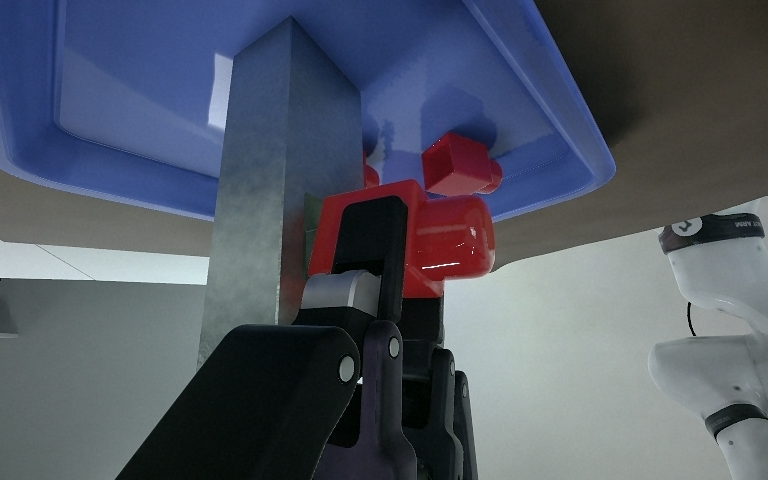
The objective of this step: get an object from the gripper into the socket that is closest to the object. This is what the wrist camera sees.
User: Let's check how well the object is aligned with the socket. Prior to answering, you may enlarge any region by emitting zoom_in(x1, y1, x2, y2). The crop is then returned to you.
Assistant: zoom_in(270, 180, 530, 440)
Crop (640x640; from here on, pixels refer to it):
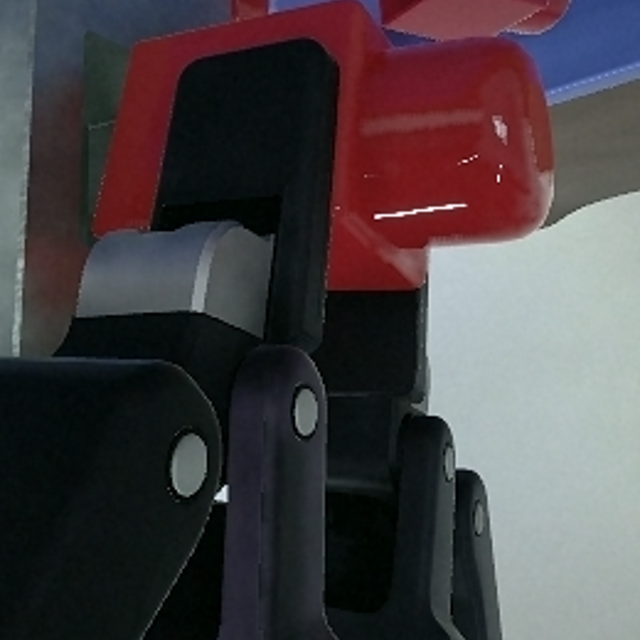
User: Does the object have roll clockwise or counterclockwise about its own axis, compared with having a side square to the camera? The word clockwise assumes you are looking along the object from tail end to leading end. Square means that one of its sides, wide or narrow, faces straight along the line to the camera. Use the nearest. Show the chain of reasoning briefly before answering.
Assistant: Across its leading end, its midline runs from x=157, y=267 to x=191, y=87
Square to the camera, that would run from x=185, y=269 to x=165, y=75
So it's rolled about 26° clockwise
Final answer: Clockwise
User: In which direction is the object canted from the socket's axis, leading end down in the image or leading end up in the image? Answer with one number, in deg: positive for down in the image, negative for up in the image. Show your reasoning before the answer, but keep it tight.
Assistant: Leading end at x=175, y=172
50 mm back along its center line: x=486, y=139
If it were straight, that would be at x=482, y=104
The difference has a component of 34.8 px down in the image
At about 7.68 px/mm, that's 34.8 / 7.68 = 4.5 mm
Its tail end leans asin(4.5 / 50) = 5° that way, so its leading end points up in the image
Final answer: -5
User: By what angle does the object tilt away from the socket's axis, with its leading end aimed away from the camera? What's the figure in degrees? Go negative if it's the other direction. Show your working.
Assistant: If it were straight, the object would be seen about 54° from end-on
It's seen about 53° from end-on
Its tail end leans 54 - 53 = 1° toward the camera, so its leading end points away from the camera
Final answer: +1
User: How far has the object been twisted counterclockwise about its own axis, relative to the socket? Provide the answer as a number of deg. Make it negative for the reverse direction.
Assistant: -10
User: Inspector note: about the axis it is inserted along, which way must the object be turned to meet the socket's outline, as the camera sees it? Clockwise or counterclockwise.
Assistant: counterclockwise
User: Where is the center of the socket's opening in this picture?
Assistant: x=155, y=157
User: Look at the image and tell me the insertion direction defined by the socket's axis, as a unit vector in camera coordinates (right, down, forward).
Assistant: [-0.86, 0.19, 0.46]
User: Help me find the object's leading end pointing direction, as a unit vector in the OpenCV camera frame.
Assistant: [-0.87, 0.10, 0.48]
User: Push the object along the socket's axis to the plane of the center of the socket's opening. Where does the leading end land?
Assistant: x=158, y=176
